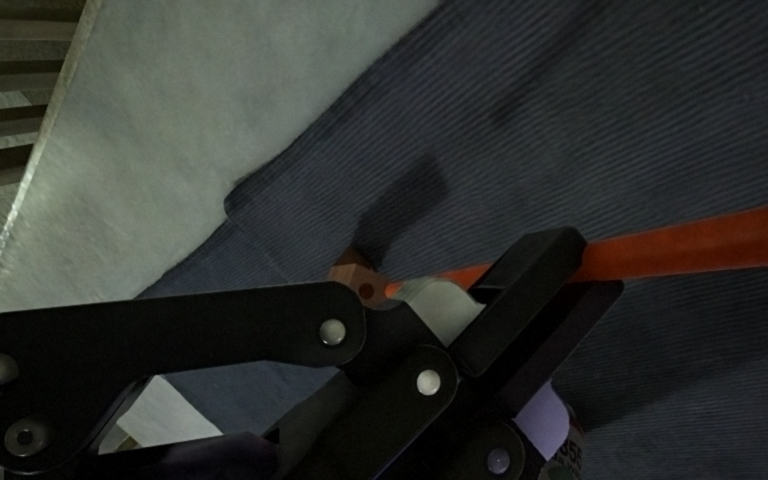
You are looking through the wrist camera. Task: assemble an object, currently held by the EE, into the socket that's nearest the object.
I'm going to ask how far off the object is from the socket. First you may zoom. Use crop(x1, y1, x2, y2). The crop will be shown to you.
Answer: crop(320, 240, 420, 340)
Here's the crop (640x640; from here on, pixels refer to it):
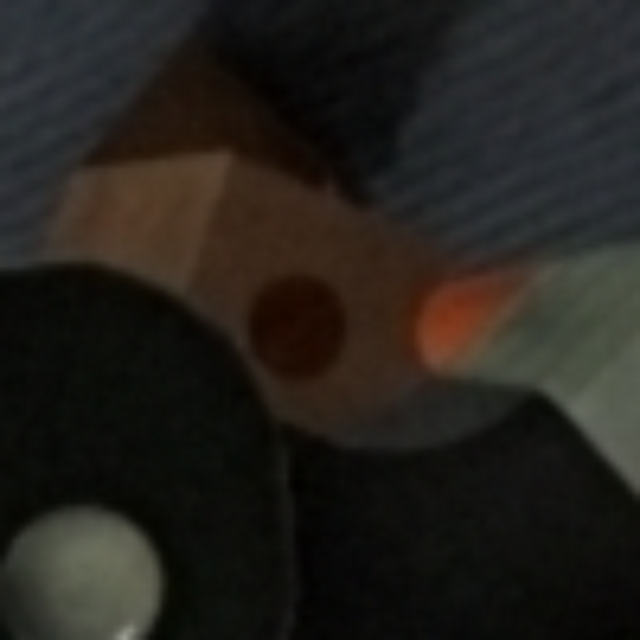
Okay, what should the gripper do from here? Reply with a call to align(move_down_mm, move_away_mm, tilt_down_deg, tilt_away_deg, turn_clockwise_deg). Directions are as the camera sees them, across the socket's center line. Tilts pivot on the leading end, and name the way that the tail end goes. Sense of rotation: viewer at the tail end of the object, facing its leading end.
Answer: align(-0.3, 0.0, 3, 10, 0)
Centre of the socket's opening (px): [297, 327]
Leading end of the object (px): [466, 332]
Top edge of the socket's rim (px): [298, 272]
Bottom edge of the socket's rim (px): [296, 382]
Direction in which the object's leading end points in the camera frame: [-0.30, 0.16, 0.94]
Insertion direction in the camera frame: [-0.46, 0.10, 0.88]
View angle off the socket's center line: 25°
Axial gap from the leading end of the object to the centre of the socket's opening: 30.2 mm
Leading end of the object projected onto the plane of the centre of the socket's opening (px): [297, 330]
